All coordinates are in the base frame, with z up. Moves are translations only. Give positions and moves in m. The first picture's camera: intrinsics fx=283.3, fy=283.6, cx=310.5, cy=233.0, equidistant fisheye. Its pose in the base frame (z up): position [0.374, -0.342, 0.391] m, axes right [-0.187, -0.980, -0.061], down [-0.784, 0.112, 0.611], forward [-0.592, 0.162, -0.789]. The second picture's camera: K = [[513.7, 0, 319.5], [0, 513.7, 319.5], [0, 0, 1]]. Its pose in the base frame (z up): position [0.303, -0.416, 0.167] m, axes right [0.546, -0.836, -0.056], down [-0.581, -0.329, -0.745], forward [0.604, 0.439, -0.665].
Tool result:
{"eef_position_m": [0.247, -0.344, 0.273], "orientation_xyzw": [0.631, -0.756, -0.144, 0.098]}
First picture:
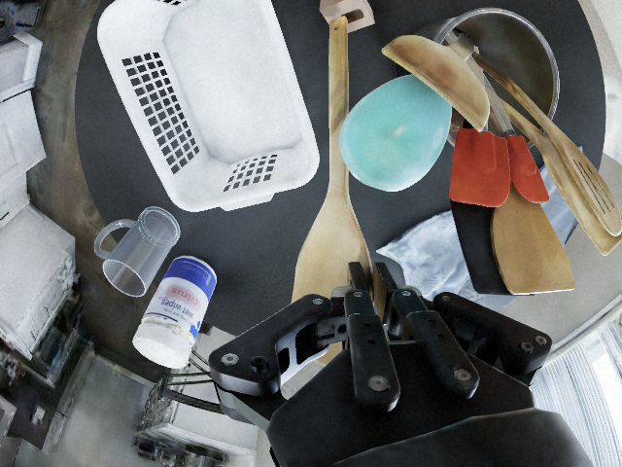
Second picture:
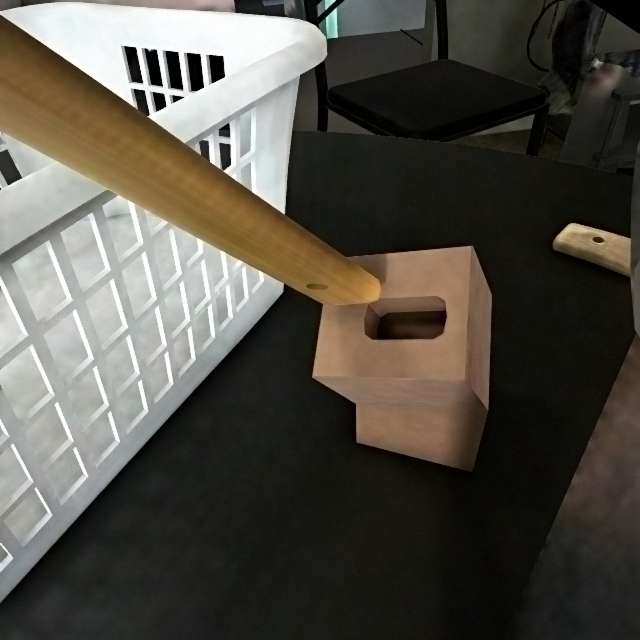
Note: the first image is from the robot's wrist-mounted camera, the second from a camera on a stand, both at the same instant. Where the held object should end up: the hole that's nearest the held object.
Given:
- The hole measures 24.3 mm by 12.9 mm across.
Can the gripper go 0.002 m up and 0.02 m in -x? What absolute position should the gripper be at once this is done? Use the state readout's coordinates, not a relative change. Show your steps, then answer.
Now at [0.247, -0.344, 0.273]
Move by [-0.020, 0.000, 0.002]
x: 0.247 - 0.020 = 0.227
y: -0.344 + 0.000 = -0.344
z: 0.273 + 0.002 = 0.275
=> [0.227, -0.344, 0.275]
